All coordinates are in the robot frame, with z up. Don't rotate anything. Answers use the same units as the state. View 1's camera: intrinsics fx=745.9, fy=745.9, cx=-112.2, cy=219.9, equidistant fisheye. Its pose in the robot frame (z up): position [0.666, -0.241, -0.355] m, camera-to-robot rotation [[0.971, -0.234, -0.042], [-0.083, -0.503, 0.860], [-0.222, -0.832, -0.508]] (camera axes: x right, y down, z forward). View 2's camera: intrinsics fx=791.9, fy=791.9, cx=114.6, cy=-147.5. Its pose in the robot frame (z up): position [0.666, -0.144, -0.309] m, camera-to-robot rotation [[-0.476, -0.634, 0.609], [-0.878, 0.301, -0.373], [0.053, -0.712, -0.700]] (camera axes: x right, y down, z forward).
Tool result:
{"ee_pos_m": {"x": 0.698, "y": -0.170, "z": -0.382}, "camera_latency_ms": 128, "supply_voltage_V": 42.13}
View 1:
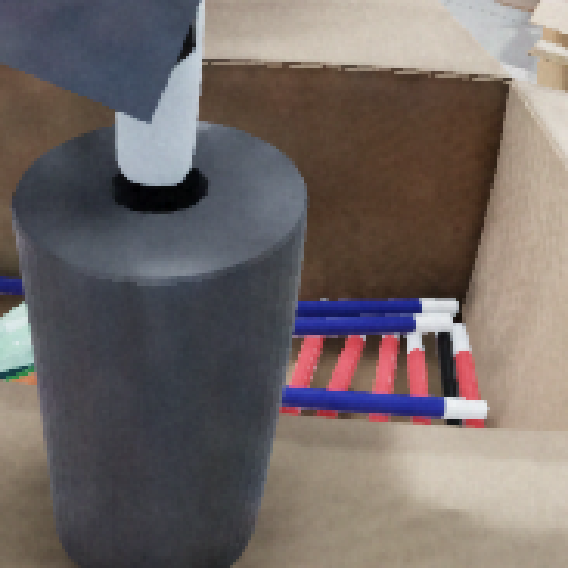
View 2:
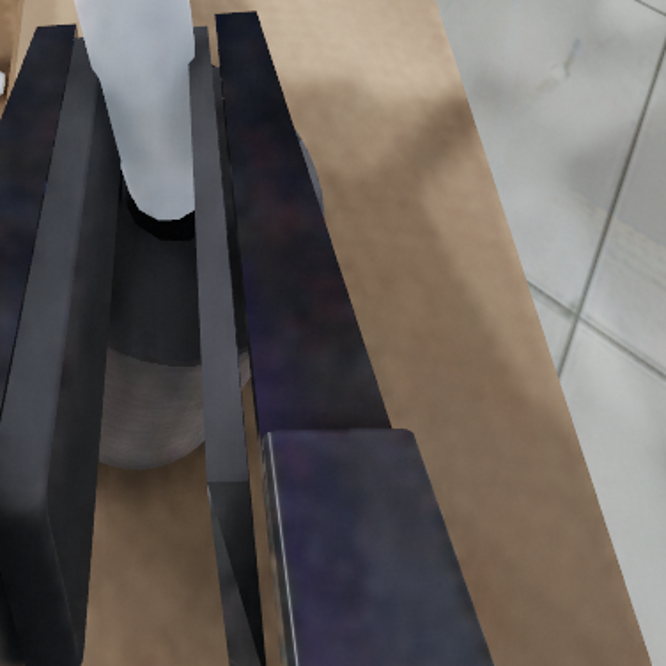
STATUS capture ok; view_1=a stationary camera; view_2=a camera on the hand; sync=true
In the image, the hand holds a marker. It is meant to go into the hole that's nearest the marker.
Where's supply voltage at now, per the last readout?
42.13 V
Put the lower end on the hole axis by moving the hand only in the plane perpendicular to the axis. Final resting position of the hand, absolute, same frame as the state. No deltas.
{"x": 0.698, "y": -0.171, "z": -0.382}
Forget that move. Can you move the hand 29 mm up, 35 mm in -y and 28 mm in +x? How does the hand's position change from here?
{"x": 0.028, "y": -0.035, "z": 0.029}
